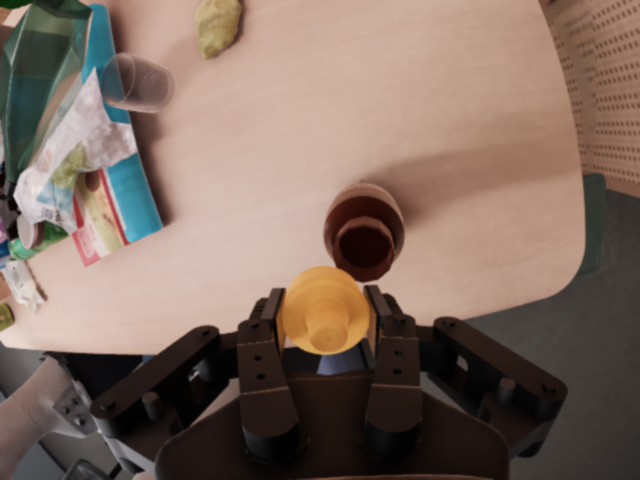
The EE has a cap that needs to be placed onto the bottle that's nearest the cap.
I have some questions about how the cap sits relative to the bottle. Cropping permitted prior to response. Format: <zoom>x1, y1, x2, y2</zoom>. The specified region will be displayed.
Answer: <zoom>220, 160, 450, 390</zoom>
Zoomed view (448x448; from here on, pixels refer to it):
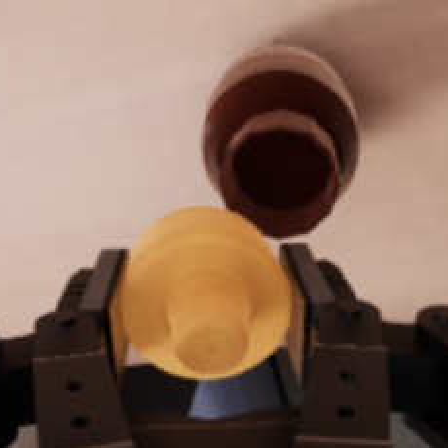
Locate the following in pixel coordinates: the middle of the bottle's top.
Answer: [279, 183]
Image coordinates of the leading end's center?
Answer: [201, 271]
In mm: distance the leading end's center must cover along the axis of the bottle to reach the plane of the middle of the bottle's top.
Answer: 25.2 mm
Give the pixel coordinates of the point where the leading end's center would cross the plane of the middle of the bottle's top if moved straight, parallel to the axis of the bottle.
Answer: [216, 232]
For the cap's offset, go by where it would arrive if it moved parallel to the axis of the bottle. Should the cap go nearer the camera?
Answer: Yes
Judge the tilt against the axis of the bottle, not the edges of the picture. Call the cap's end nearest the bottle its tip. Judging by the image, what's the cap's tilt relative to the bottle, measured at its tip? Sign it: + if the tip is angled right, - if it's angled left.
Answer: -11°
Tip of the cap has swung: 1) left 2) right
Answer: 1
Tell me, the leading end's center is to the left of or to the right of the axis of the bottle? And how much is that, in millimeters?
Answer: 14.1 mm left
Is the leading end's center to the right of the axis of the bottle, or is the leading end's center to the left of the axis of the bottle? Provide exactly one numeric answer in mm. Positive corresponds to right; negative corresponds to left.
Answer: -14.1
